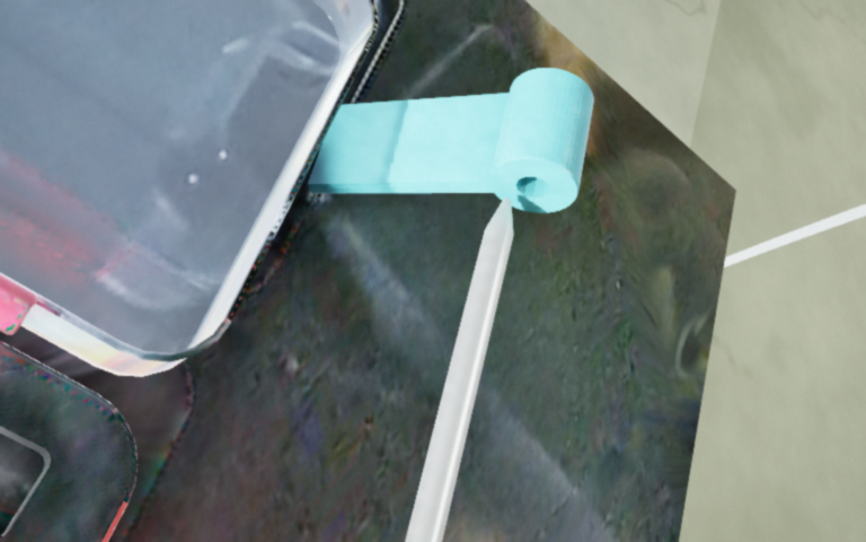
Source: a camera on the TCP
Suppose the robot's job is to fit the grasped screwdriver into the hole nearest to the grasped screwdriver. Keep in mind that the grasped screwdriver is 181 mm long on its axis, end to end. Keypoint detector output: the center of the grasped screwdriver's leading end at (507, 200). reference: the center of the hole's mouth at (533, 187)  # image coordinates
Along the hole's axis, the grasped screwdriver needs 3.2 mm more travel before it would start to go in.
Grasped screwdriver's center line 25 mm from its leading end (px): (479, 307)
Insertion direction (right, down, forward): [0.22, -0.85, 0.48]
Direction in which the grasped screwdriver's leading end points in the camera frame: [0.24, -0.81, 0.53]
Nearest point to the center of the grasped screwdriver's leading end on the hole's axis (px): (530, 200)
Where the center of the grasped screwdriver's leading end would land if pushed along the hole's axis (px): (510, 187)
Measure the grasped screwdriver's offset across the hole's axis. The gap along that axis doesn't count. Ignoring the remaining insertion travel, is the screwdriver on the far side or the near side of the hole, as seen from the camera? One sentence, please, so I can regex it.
It is on the far side.
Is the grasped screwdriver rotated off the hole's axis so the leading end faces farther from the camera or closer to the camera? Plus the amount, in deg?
3 degrees farther
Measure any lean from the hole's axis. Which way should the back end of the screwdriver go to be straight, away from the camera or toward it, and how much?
Away from the camera, 3 degrees.
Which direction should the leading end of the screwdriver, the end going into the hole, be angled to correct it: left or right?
left
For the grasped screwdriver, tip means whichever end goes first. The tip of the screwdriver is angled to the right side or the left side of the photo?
It is angled to the right side.
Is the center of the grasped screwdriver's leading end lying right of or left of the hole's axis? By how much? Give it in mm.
4 mm left
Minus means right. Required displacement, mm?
-4 mm
